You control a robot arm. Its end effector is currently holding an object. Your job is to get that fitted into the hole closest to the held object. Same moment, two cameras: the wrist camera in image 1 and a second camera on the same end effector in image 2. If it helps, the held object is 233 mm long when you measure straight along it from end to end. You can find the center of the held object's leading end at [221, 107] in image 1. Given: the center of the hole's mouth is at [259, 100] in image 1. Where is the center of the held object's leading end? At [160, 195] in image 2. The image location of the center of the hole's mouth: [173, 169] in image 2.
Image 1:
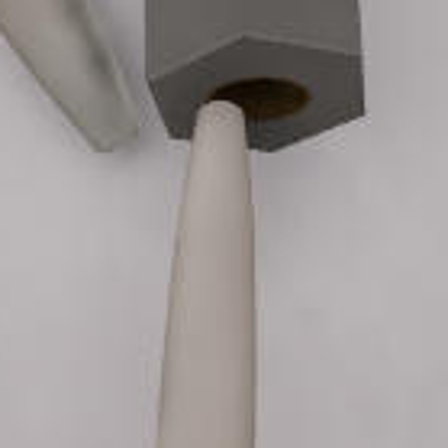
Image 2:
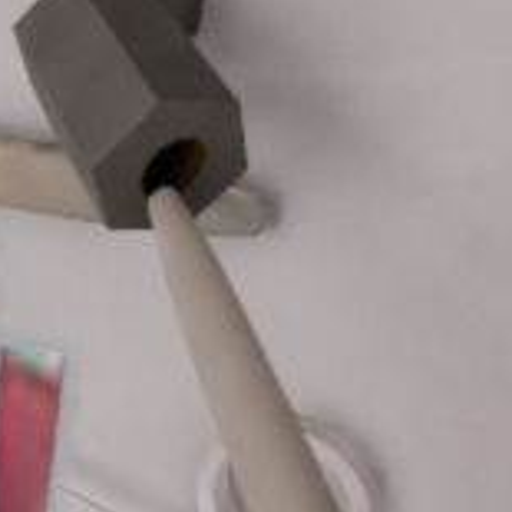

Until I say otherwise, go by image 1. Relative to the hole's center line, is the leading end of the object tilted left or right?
right
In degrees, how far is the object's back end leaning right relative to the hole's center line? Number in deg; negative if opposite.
-3
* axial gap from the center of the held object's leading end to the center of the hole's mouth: 1.2 mm
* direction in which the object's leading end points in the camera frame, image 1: [0.06, -0.95, 0.32]
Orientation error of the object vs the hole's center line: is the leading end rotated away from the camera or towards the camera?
away
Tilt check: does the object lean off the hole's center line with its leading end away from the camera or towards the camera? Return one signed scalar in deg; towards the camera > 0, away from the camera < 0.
-6
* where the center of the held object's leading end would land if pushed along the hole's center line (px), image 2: [158, 192]
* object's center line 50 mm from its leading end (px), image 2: [241, 387]
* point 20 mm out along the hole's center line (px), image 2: [215, 233]
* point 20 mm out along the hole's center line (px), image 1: [263, 214]
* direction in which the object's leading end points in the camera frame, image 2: [-0.34, -0.68, 0.65]
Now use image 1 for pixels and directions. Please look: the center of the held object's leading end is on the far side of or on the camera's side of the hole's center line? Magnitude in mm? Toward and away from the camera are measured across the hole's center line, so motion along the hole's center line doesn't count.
camera's side, 0.6 mm
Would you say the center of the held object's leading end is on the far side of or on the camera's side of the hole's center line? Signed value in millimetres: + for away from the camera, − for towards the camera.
-0.6
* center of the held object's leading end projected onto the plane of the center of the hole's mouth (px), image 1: [220, 100]
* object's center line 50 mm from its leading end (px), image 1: [208, 393]
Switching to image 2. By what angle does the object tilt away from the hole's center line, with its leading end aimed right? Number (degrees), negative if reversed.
+7
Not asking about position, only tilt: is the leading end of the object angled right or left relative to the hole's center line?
right
